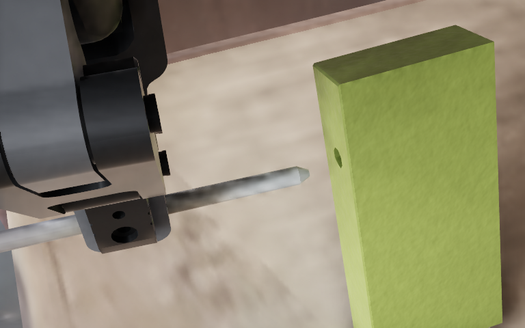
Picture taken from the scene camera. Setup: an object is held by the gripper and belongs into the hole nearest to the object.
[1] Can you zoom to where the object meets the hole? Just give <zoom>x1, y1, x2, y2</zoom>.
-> <zoom>230, 110, 390, 270</zoom>
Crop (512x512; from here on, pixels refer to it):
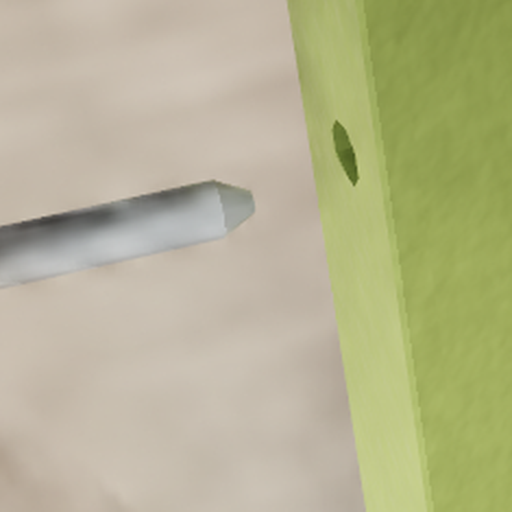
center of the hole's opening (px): (345, 153)
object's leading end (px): (252, 201)
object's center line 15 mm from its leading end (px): (85, 239)
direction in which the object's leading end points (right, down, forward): [0.97, -0.21, 0.10]
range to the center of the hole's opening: 19.6 cm
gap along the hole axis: 0.0095 m
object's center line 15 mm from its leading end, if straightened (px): (89, 250)
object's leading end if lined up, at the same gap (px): (243, 183)
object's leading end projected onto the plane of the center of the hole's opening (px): (354, 171)
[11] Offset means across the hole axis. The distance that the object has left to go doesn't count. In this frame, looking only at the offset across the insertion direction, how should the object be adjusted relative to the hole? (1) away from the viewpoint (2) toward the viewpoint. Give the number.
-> 1
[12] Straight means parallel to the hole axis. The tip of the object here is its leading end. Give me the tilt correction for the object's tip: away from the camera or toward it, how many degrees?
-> Away from the camera, 3°
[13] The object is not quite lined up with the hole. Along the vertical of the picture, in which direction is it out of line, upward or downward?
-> Downward
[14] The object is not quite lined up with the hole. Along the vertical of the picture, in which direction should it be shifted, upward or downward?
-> Upward
